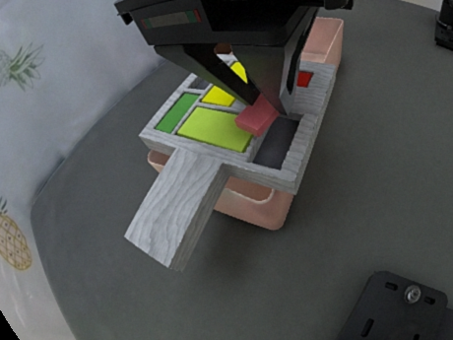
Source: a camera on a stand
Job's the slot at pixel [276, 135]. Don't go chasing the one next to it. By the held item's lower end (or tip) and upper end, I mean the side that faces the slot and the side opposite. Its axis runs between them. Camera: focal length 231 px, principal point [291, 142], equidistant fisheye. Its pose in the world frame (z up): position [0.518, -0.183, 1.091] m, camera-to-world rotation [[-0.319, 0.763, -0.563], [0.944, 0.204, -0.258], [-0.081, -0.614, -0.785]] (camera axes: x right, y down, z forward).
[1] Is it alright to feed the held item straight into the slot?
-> Not yet. Turn the held item 14 degrees counterclockwise, as seen from its upper end. Move the held item 2 mm right and 19 mm towards the camera. Then slide it straight in.
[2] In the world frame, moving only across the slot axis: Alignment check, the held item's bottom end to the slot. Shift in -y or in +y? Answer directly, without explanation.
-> +y
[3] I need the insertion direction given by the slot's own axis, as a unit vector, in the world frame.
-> [0.00, 0.00, -1.00]
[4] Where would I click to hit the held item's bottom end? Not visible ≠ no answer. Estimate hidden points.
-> [267, 110]
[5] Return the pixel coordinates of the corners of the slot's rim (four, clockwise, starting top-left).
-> [273, 108], [303, 113], [280, 170], [245, 161]
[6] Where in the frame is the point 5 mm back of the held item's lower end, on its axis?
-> [266, 105]
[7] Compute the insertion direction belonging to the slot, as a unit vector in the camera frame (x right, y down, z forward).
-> [0.08, 0.61, 0.79]
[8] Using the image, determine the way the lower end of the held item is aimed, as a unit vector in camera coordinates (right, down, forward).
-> [0.09, 0.61, 0.79]
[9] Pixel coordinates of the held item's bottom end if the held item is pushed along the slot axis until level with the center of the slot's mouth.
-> [268, 116]
